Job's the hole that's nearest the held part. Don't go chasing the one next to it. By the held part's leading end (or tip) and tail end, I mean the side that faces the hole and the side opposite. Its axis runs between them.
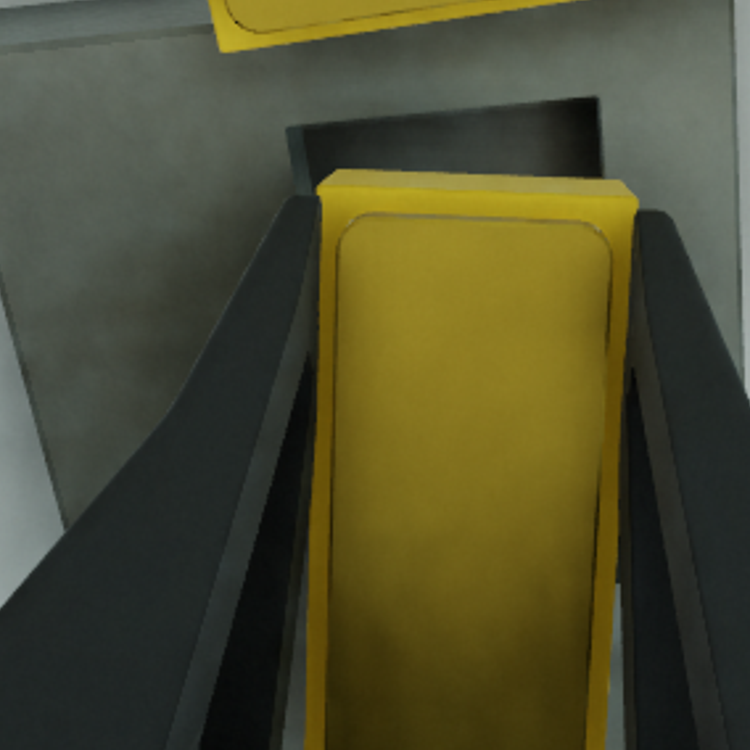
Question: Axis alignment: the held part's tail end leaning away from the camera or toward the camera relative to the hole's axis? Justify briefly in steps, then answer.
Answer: Leading end at (467,453)
20 mm back along its center line: (464,505)
If it were straight, that would be at (463,556)
The difference has a component of 46.3 px toward the camera
At about 8.15 px/mm, that's 46.3 / 8.15 = 5.7 mm
Its tail end leans asin(5.7 / 20) = 17° that way, so its leading end points away from the camera
=> Toward
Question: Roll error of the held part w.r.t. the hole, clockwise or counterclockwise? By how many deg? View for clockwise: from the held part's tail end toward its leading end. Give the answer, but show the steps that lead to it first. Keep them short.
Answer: Across its leading end, its midline runs from (328,447) to (606,459)
Matched to the hole, that would run from (329,466) to (605,440)
So it's rolled about 8° clockwise
=> Clockwise, 8 degrees
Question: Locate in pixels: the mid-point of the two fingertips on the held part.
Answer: (476,236)
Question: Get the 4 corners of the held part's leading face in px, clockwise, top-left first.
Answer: (335,168), (622,179), (590,720), (322,708)
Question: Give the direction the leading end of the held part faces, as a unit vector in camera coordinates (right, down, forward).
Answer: [0.03, -0.19, 0.98]
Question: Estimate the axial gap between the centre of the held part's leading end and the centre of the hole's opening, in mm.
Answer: 19.5 mm
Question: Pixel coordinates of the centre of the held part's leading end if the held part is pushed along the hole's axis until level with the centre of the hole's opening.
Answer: (469,371)
